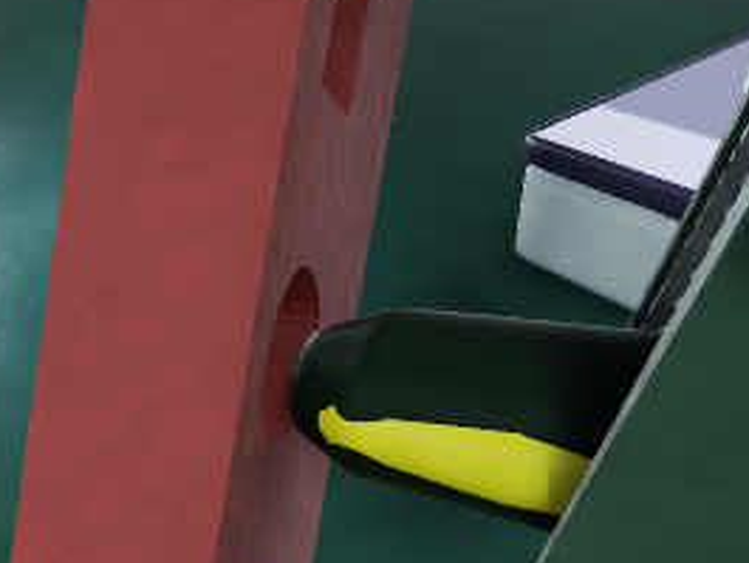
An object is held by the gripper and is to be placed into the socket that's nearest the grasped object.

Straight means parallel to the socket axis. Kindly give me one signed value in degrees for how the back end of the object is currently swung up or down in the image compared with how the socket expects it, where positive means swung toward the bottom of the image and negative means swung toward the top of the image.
+3°

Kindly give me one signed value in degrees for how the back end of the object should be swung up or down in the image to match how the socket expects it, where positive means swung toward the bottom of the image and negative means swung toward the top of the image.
-3°

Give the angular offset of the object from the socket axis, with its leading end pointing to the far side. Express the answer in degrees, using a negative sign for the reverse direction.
5

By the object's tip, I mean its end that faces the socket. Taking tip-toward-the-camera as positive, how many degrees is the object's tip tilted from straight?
-5 degrees
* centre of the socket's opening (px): [291, 358]
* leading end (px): [299, 377]
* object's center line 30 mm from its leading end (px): [558, 427]
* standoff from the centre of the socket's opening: 1 mm
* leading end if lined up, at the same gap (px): [300, 359]
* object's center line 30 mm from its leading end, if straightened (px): [563, 413]
